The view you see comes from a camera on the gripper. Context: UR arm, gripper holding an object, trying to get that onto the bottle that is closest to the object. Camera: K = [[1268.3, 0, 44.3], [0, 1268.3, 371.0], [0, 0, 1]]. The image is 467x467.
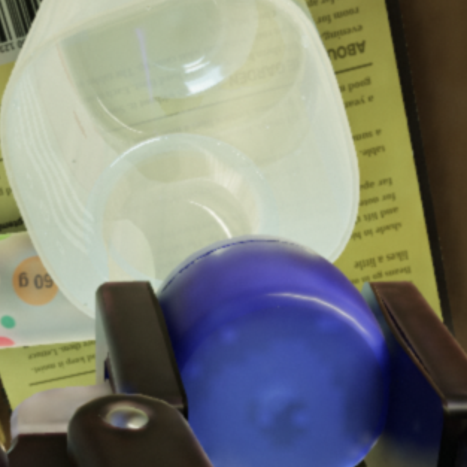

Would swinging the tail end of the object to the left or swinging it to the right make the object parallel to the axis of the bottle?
left
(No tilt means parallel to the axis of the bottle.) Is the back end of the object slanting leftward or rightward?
It slants rightward.
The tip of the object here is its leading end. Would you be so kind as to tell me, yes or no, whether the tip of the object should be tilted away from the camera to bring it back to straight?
No
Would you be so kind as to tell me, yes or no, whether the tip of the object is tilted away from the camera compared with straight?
Yes
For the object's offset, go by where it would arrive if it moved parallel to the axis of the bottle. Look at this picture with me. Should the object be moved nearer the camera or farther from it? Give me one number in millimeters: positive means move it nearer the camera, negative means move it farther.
-3.1 mm
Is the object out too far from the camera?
No
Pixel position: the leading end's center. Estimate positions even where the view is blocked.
[247, 331]
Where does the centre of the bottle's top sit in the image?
[180, 272]
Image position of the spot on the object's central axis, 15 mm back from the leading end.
[268, 379]
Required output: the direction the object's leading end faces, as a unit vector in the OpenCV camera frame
[-0.03, -0.43, 0.90]
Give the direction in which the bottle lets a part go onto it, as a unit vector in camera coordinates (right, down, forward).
[0.09, -0.47, 0.88]
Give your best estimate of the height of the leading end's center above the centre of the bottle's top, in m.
0.0281
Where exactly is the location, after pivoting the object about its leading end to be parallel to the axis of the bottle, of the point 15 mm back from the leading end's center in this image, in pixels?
[252, 384]
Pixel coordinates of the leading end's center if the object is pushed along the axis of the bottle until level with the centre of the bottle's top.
[238, 250]
